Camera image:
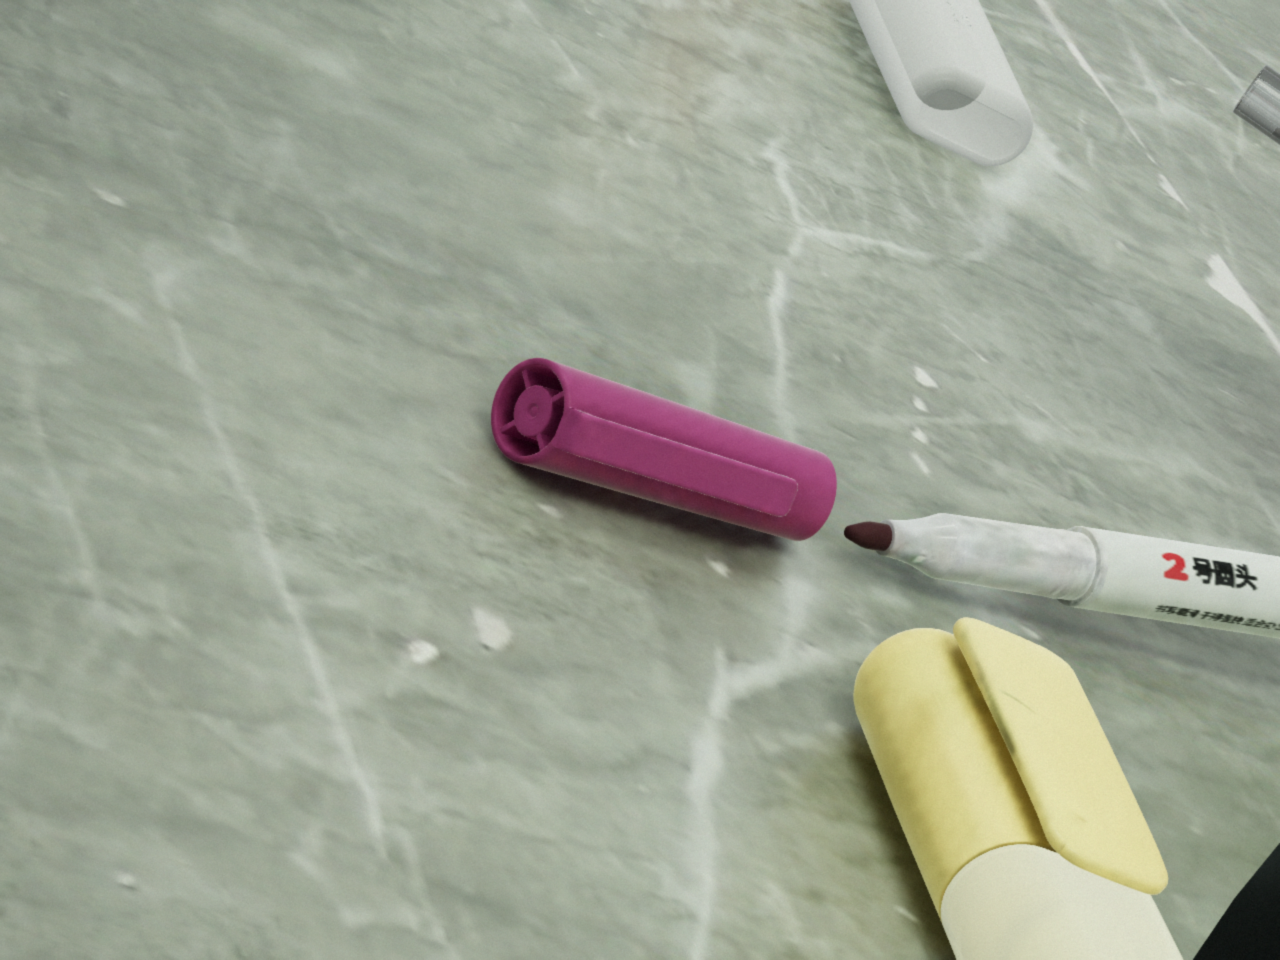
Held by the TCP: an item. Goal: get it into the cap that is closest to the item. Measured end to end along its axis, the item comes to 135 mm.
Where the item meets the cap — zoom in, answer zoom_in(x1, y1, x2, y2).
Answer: zoom_in(750, 380, 1080, 710)
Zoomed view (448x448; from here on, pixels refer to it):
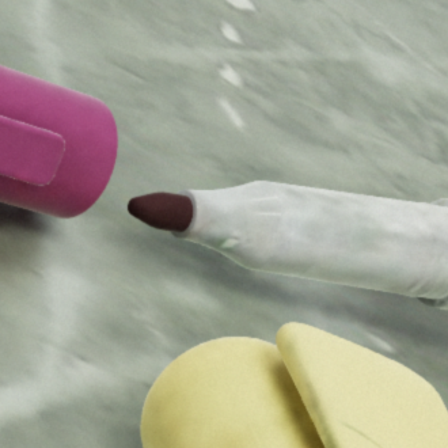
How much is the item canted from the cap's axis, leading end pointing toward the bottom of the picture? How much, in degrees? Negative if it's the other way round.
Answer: 7
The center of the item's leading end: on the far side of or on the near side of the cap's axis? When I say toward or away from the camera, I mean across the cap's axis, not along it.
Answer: Near side
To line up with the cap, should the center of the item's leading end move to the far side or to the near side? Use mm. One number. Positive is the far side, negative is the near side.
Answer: 1.0
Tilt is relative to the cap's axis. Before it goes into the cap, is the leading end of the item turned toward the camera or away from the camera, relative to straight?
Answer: away
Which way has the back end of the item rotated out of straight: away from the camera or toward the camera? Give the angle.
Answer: Toward the camera, 2°
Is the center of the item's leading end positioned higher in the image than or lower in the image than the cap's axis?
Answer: Lower
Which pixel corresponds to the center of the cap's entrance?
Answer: (76, 157)
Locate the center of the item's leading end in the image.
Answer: (129, 205)
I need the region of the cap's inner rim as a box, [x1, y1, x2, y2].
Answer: [41, 105, 113, 210]
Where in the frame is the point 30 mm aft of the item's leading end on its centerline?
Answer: (396, 246)
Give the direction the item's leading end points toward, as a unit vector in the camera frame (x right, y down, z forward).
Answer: [-0.83, -0.13, -0.55]
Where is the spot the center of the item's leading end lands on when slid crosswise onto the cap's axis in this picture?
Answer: (131, 174)
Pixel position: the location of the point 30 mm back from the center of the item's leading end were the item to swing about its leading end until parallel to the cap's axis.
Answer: (379, 281)
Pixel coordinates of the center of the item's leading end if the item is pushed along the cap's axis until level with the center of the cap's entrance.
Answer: (74, 189)
